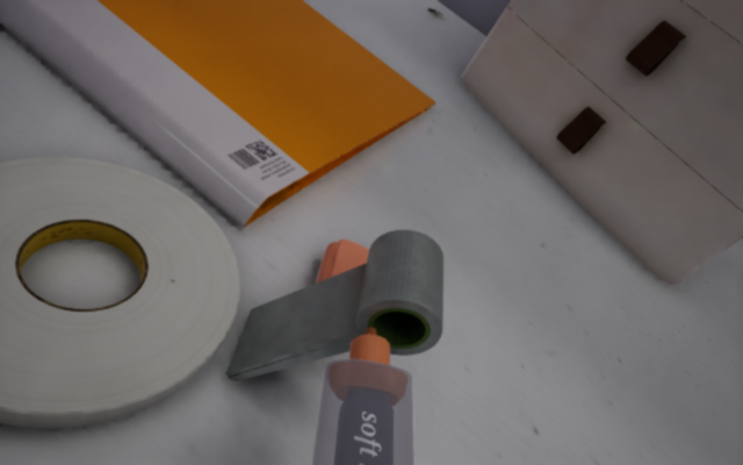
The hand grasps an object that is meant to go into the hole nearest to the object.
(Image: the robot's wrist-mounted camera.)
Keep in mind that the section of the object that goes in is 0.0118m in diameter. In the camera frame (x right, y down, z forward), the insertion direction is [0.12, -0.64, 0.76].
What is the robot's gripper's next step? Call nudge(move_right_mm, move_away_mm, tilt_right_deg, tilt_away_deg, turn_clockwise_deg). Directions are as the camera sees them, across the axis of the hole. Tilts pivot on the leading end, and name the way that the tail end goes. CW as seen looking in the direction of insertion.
nudge(8.3, -0.6, -4, -1, 0)
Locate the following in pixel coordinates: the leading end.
(371, 328)
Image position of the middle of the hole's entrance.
(398, 329)
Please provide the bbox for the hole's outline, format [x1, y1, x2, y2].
[372, 311, 425, 345]
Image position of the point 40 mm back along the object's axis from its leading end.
(364, 458)
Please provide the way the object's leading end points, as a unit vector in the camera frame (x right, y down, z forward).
[0.04, -0.65, 0.76]
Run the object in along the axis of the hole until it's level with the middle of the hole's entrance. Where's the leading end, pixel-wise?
(371, 326)
